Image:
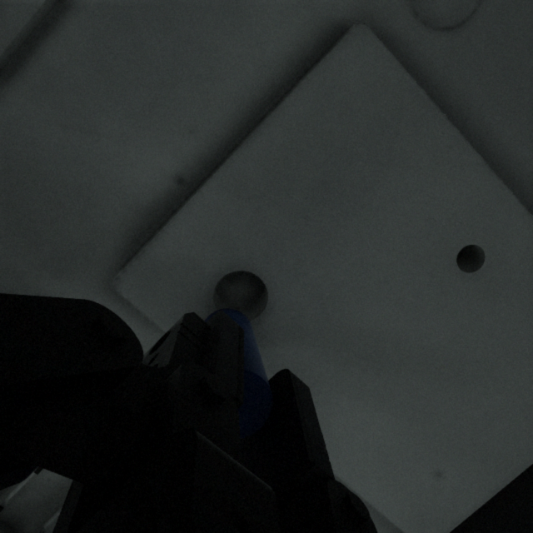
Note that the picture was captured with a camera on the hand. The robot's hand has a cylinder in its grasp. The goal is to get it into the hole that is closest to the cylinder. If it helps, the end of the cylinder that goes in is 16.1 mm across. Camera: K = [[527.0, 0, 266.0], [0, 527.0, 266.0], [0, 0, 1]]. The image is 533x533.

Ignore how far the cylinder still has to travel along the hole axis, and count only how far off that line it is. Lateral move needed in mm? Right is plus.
4 mm
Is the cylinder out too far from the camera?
Yes
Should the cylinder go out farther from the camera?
No
